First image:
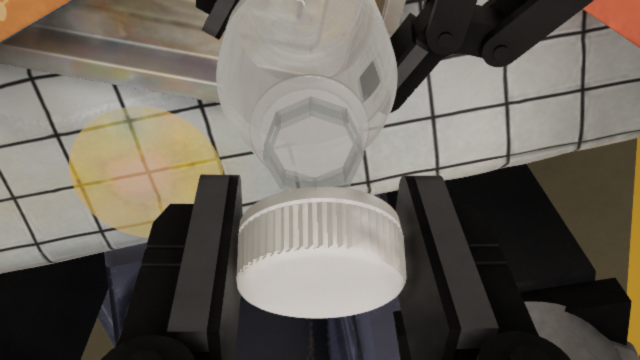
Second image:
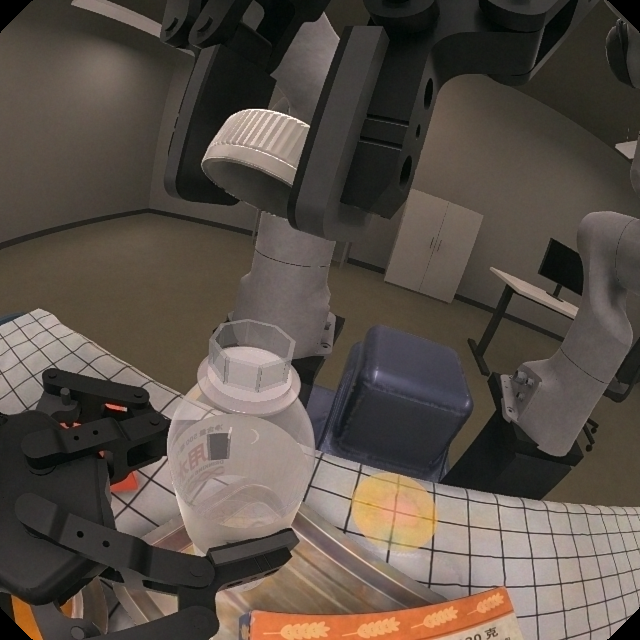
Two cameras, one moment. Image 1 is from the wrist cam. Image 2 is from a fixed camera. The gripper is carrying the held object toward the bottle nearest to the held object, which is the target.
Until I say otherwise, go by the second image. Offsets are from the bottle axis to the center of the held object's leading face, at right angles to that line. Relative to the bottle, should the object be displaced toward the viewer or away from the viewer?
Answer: Away from the viewer

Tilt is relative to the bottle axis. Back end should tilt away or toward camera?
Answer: toward

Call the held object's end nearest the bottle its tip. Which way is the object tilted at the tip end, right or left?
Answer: Left

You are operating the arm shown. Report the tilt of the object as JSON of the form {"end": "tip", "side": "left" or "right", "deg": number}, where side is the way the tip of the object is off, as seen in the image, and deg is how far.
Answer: {"end": "tip", "side": "left", "deg": 15}

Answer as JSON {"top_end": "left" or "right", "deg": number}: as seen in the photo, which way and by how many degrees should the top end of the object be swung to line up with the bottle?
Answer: {"top_end": "left", "deg": 15}

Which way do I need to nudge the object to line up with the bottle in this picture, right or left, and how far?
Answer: Right, 3.8 mm
